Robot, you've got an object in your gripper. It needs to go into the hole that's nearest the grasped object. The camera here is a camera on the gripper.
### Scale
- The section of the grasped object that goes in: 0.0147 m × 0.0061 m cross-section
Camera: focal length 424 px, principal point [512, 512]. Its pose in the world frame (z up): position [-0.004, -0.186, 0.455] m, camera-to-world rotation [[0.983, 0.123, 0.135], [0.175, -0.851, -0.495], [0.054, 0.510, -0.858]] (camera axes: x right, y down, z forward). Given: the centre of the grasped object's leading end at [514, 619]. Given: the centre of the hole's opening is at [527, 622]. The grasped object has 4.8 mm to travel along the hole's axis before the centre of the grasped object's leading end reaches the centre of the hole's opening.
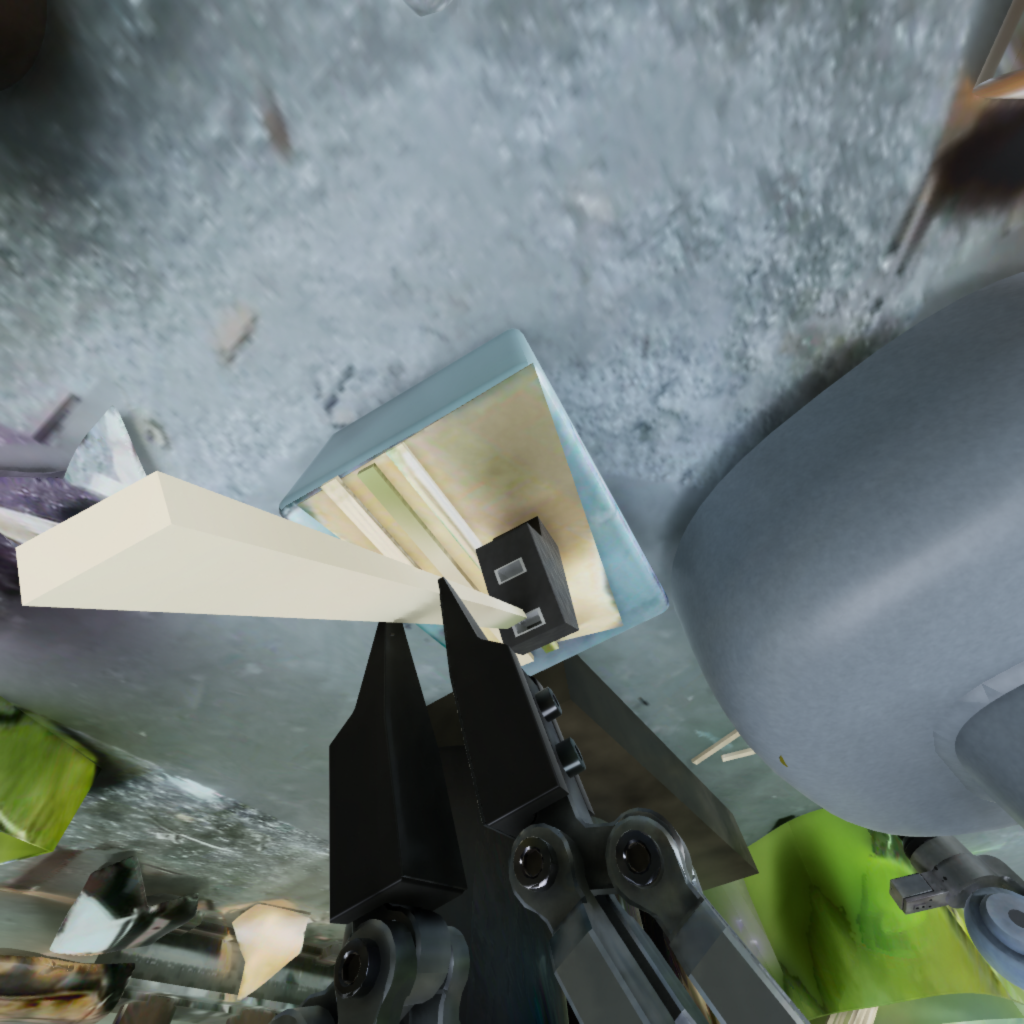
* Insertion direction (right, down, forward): [0.41, 0.39, 0.83]
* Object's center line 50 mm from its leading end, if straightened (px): [477, 602]
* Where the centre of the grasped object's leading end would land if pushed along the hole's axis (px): [517, 620]

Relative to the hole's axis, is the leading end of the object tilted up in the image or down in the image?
Up

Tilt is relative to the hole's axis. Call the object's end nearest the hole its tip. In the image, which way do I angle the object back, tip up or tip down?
Tip down

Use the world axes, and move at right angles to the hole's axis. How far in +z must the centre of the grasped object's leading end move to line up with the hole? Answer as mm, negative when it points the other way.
3.0

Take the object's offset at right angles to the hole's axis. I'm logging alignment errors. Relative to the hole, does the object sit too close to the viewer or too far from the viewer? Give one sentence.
It sits too far from the viewer.

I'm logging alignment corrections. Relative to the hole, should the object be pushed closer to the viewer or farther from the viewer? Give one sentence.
It should be pushed closer to the viewer.

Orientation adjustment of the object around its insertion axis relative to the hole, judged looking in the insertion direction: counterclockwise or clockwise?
clockwise

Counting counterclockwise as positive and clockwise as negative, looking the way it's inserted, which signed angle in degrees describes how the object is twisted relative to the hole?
7°

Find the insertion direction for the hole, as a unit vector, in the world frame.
[0.56, -0.67, -0.49]

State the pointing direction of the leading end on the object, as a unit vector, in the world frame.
[0.32, -0.67, -0.67]

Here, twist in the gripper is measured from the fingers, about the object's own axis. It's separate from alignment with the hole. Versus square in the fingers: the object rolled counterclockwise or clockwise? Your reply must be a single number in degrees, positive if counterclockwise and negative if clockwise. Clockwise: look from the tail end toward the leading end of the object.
0

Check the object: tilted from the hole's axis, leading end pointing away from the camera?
Yes

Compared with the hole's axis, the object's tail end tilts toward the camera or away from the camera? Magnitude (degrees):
Toward, 17°

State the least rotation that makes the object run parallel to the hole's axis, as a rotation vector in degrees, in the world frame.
[-7, -13, 10]
